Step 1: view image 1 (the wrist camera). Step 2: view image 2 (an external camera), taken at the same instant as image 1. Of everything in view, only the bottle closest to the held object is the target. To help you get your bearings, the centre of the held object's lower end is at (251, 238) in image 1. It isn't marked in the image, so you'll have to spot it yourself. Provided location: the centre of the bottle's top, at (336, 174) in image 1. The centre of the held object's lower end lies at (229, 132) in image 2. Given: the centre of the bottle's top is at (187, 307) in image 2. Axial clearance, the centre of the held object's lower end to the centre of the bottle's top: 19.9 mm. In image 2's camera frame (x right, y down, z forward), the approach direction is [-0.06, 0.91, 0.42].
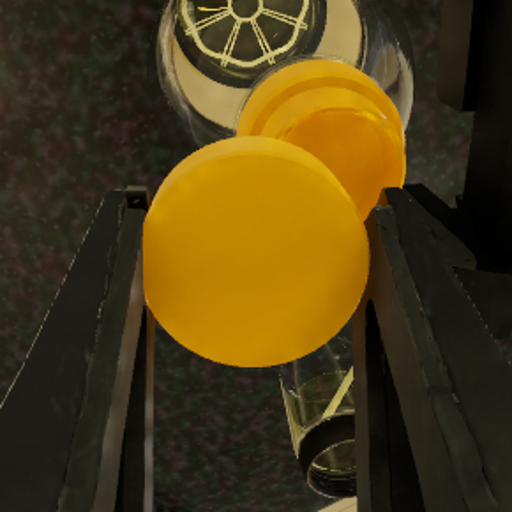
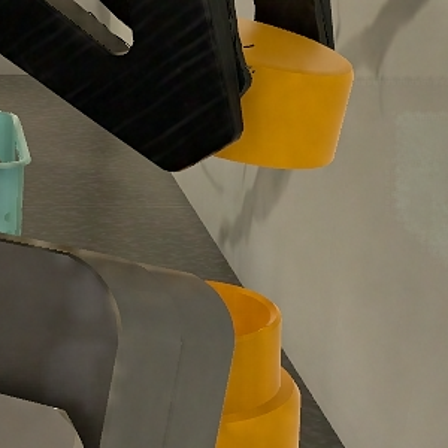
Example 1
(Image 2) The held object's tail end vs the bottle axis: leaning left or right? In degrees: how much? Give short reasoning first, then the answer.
Leading end at (229, 132)
10 mm back along its center line: (246, 59)
If it were straight, that would be at (233, 57)
The difference has a component of 13.4 px right
At about 7.56 px/mm, that's 13.4 / 7.56 = 1.8 mm
Its tail end leans asin(1.8 / 10) = 10° that way, so its leading end points left
So: 10° right

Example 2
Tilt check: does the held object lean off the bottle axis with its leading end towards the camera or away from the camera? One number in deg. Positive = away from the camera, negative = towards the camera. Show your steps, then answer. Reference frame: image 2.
If it were straight, the held object would be seen about 77° from end-on
It's seen about 76° from end-on
Its tail end leans 77 - 76 = 1° towards the camera, so its leading end points away from the camera
So: 1

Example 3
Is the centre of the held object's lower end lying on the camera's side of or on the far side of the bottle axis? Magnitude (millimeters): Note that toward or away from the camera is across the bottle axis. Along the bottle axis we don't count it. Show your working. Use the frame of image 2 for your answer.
Image 2: leading end at (229, 132), bottle at (187, 307)
Image 1: leading end at (251, 238), bottle at (336, 174)
Let g be the gap along the axis, d the offset away from image 2's camera, and s the offset to the right in image 2
s ≈ 4.6 mm
In image 2 it looks 23.9 mm out along the axis: 0.94 g + 0.34 d = 23.9
In image 1 it looks -14.7 mm across the axis (right is positive): -0.99 d + 0.11 s = -14.7
Solving: g = 19.9 mm, d = 15.4 mm
So: 15.4 mm to the far side
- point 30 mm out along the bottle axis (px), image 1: (381, 254)
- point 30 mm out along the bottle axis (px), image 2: (196, 76)
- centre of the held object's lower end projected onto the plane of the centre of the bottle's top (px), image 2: (222, 272)
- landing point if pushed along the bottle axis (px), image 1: (242, 186)

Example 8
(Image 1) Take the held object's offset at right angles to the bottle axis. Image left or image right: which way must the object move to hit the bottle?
Image right

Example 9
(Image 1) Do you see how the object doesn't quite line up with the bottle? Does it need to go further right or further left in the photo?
It needs to go further right.
